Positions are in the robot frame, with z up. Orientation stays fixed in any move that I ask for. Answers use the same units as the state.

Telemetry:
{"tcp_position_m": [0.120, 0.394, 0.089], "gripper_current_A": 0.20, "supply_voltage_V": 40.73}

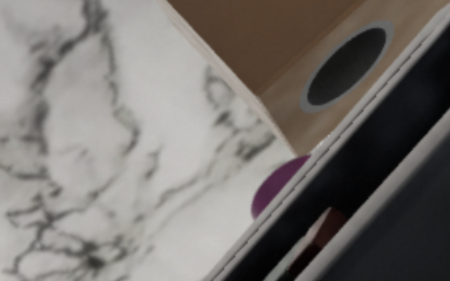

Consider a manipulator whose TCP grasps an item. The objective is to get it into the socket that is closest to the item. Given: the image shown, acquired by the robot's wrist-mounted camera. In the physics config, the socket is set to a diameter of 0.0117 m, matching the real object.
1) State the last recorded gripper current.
0.20 A

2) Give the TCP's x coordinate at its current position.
0.120 m
